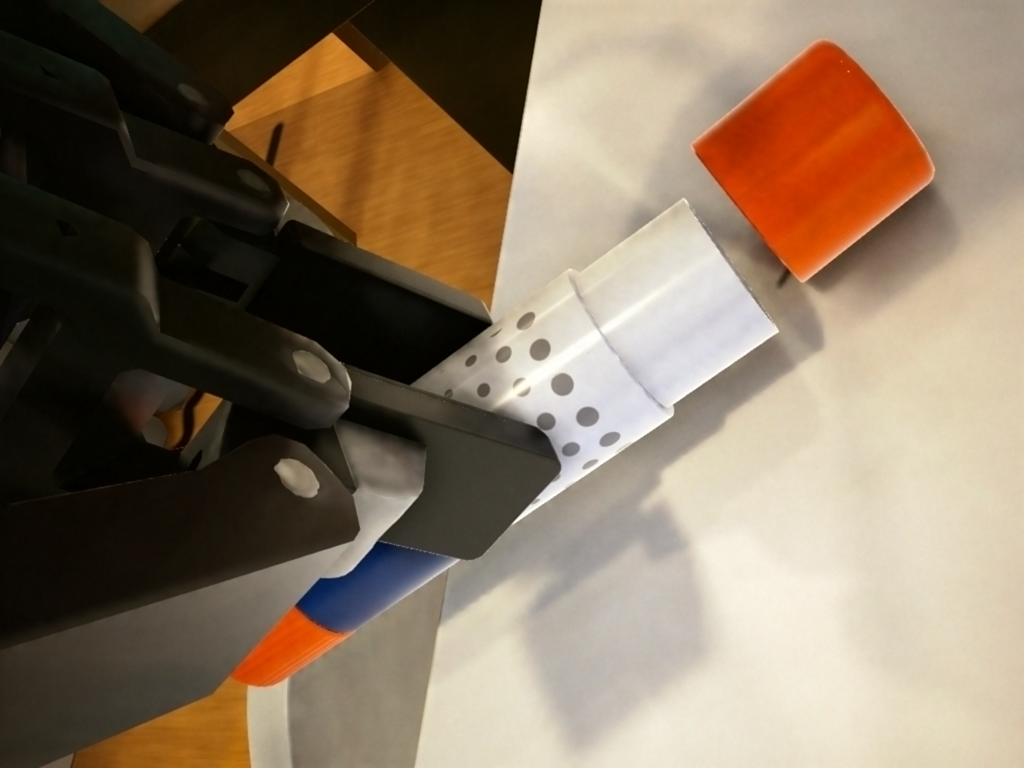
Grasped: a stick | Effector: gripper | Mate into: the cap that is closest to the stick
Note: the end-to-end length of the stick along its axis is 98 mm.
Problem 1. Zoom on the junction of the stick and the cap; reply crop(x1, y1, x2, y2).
crop(460, 80, 920, 540)
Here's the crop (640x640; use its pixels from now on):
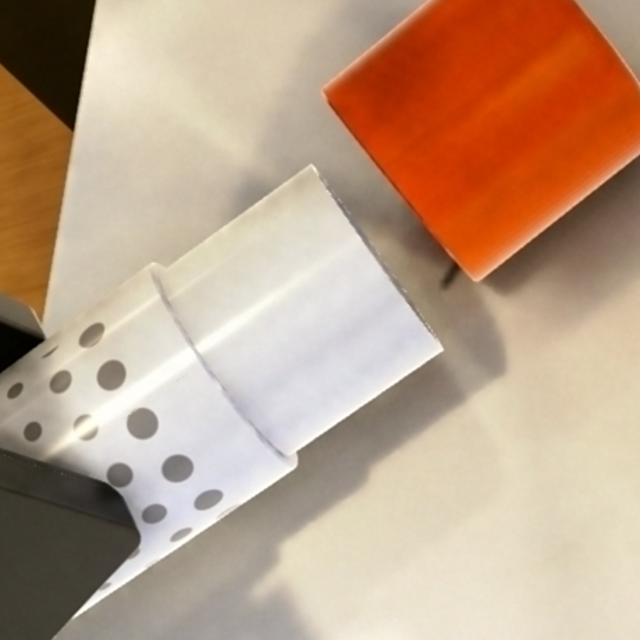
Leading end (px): [377, 256]
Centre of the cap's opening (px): [397, 186]
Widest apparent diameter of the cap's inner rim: 226 px
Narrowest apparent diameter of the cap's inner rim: 7 px
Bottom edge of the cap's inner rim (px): [469, 274]
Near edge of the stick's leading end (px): [375, 260]
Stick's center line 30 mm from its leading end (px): [144, 420]
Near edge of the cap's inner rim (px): [394, 187]
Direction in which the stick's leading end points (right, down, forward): [0.79, -0.56, -0.24]
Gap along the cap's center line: 5.7 mm
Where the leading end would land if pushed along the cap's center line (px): [421, 221]
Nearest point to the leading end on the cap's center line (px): [356, 219]
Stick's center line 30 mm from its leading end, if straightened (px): [155, 433]
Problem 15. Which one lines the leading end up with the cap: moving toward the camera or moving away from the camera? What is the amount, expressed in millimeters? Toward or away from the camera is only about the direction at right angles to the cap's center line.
Unclear from this view: somewhere between 3.0 mm toward and 19.0 mm away. A closer look or another angle would help.
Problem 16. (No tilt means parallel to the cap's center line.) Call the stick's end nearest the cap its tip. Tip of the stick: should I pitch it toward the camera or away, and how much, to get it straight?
Toward, 2.0°
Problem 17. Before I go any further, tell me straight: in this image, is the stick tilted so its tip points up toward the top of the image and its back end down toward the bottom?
No
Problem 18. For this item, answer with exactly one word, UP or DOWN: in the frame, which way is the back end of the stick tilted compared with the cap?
UP
